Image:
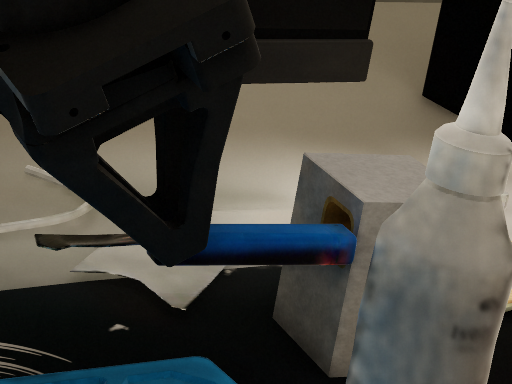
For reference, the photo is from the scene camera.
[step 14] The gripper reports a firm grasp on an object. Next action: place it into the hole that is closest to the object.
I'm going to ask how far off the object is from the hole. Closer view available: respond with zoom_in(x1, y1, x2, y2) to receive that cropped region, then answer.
zoom_in(230, 120, 440, 330)
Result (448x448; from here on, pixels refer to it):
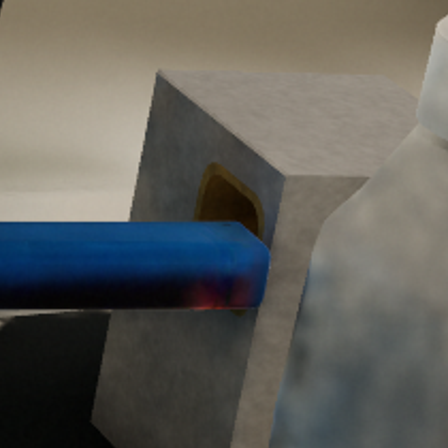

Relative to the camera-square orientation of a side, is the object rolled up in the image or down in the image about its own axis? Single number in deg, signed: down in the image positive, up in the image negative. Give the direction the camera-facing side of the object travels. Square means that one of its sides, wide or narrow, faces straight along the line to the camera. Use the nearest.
23

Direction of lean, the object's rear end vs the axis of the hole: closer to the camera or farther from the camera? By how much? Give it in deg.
1° closer

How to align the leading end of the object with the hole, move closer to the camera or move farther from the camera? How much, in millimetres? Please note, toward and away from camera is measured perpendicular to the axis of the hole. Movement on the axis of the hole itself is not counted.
11 mm farther

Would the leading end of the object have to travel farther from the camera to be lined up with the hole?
yes

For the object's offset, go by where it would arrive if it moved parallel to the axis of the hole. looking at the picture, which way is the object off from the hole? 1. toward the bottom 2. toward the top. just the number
1

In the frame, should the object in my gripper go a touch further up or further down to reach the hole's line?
up

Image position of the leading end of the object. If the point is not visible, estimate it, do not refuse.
(254, 264)

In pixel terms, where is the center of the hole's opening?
(225, 237)

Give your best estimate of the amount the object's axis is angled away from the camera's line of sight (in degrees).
60

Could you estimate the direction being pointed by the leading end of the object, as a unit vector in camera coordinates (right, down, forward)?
[0.89, 0.01, 0.45]

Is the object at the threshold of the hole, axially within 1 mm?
yes

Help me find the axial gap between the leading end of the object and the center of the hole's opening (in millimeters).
1

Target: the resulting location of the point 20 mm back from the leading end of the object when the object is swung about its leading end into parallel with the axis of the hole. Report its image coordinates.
(141, 264)

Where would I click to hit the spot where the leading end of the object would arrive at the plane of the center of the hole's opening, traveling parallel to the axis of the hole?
(258, 264)
